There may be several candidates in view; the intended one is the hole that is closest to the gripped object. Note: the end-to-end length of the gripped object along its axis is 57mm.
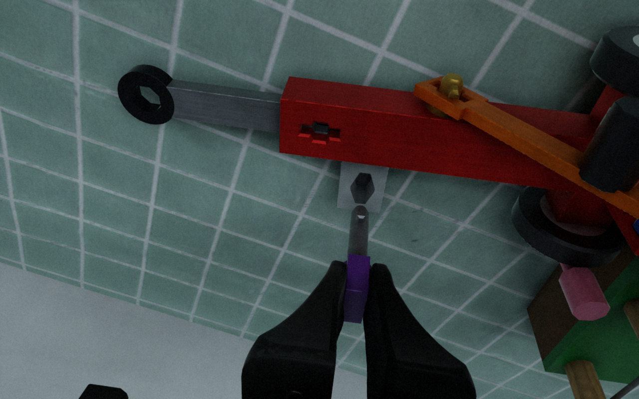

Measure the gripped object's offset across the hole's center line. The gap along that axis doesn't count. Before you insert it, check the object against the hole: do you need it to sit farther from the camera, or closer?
Closer
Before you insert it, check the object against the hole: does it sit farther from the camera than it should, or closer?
Farther
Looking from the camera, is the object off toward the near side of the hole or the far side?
Far side
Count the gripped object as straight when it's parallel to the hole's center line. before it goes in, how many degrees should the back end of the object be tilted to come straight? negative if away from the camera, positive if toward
+3°
